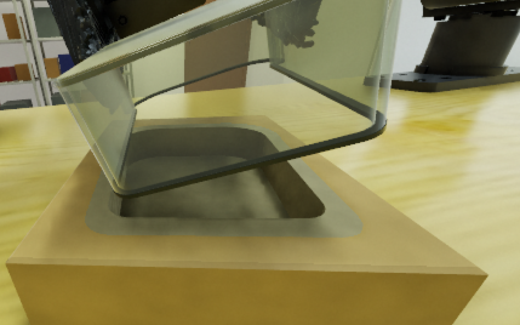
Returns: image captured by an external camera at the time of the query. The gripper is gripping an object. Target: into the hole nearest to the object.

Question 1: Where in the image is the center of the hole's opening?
[198, 156]
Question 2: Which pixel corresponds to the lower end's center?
[208, 108]
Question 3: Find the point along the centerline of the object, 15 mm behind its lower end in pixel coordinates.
[194, 54]
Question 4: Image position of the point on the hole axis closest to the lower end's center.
[199, 103]
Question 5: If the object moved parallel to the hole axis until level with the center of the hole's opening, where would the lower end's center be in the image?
[205, 165]
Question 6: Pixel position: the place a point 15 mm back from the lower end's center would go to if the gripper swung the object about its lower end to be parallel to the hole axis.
[210, 49]
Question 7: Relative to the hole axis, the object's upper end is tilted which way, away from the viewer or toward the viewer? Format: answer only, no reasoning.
Toward
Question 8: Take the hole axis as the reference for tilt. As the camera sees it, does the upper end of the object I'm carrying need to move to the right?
Yes
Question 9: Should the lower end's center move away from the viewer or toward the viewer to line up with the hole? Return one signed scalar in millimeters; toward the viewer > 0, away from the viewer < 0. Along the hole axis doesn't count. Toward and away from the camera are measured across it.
-6
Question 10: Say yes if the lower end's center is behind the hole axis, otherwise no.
No
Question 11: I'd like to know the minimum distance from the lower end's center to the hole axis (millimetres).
7
